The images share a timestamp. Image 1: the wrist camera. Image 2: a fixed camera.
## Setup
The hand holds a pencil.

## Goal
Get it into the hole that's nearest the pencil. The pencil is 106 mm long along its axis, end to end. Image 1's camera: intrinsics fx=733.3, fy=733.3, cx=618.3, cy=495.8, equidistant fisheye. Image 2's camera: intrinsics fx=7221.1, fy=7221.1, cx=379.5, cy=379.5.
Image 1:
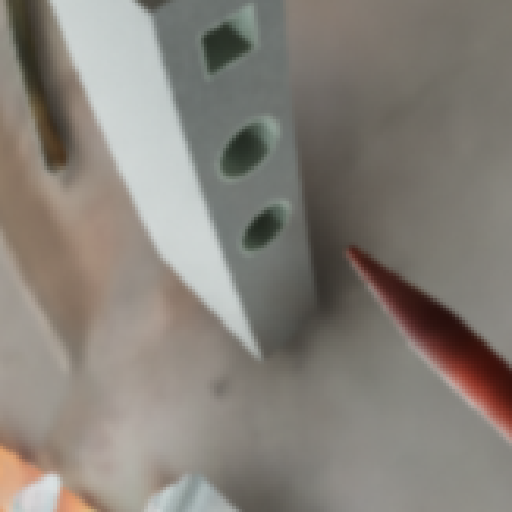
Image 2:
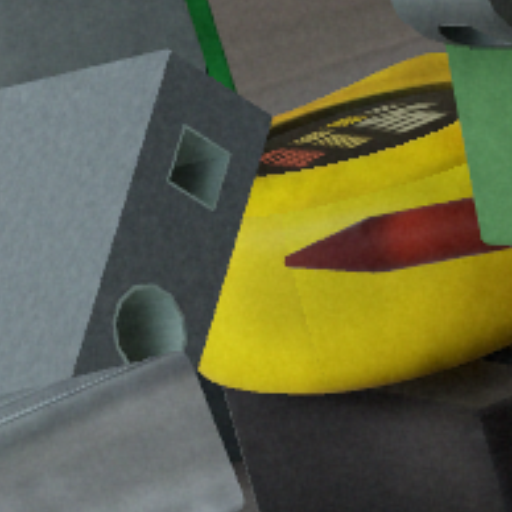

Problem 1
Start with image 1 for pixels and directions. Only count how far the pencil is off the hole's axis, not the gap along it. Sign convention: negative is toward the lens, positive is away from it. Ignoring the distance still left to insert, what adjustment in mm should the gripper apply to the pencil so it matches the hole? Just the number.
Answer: 5.2
